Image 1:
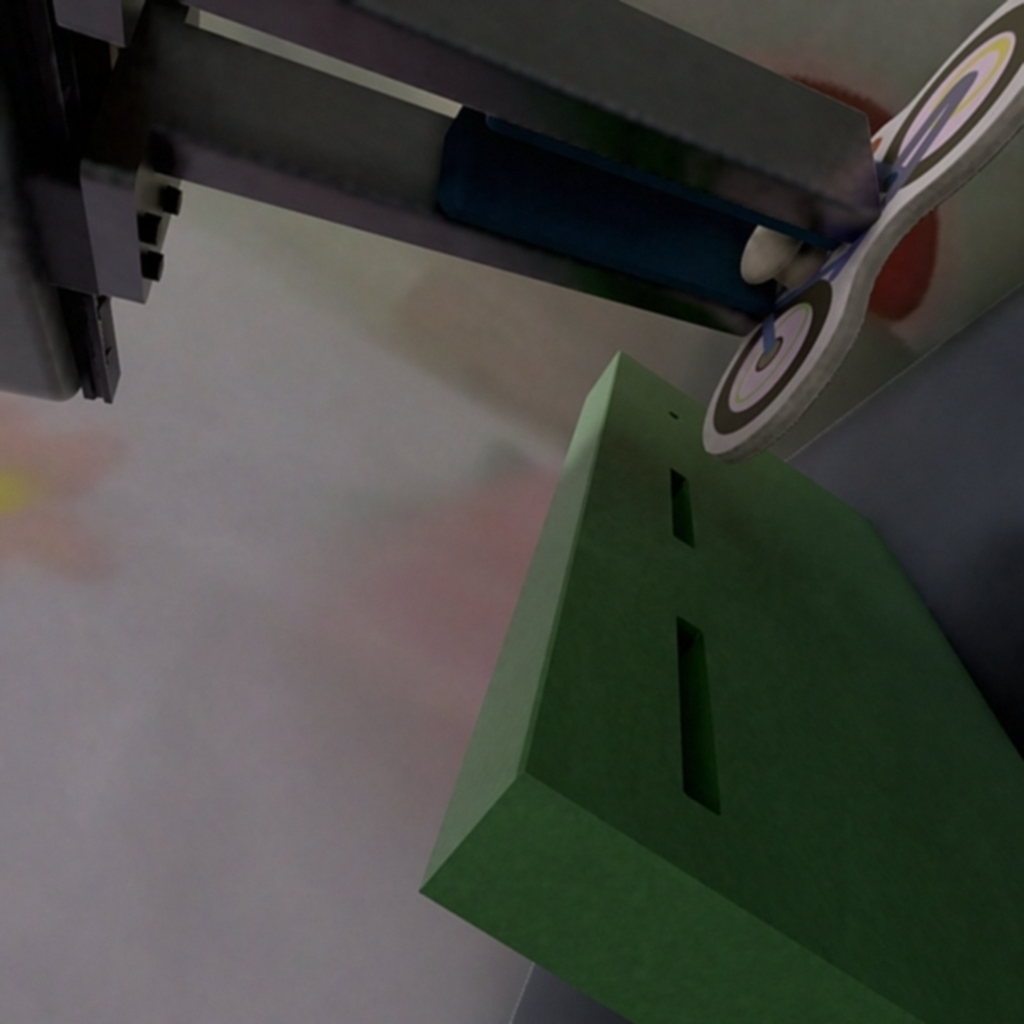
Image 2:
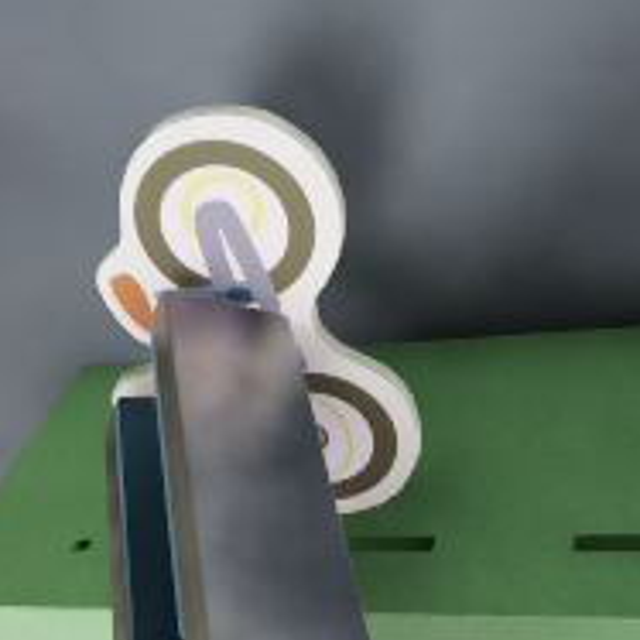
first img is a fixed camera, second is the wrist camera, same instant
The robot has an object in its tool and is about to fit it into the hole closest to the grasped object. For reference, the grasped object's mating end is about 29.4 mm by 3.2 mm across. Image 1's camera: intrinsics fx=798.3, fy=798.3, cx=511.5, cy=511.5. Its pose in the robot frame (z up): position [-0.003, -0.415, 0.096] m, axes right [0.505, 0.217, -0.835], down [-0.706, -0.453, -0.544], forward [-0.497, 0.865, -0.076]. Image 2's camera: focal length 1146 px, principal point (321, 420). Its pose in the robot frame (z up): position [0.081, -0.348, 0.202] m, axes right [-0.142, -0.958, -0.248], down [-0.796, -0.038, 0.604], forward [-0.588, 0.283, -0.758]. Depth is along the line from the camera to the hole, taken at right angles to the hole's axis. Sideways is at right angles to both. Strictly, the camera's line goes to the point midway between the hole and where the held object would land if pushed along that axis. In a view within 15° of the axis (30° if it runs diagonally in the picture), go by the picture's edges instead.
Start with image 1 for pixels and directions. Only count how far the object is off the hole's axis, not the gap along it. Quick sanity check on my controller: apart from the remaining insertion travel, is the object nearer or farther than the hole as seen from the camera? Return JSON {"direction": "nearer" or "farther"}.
{"direction": "nearer"}
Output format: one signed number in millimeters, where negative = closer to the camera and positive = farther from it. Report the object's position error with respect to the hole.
-3
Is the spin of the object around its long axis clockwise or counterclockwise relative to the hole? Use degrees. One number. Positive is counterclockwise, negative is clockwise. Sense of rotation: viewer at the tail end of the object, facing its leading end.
6
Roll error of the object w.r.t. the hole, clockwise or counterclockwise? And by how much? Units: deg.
Counterclockwise, 6°
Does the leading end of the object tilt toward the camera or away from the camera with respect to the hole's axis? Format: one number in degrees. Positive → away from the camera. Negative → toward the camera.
-1
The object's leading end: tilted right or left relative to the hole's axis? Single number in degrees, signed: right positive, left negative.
1
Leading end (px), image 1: (711, 452)
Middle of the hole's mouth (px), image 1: (681, 504)
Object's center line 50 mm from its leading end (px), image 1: (950, 143)
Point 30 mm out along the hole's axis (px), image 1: (807, 349)
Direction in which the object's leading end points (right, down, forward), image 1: [-0.51, 0.76, 0.39]
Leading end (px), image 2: (347, 507)
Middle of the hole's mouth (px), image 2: (349, 544)
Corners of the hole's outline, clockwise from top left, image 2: (271, 536), (436, 535), (431, 551), (265, 552)
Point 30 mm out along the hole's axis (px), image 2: (305, 404)
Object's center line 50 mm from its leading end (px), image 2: (260, 243)
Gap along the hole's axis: 10 mm
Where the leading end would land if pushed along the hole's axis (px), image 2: (361, 552)
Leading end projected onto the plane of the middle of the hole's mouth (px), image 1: (670, 503)
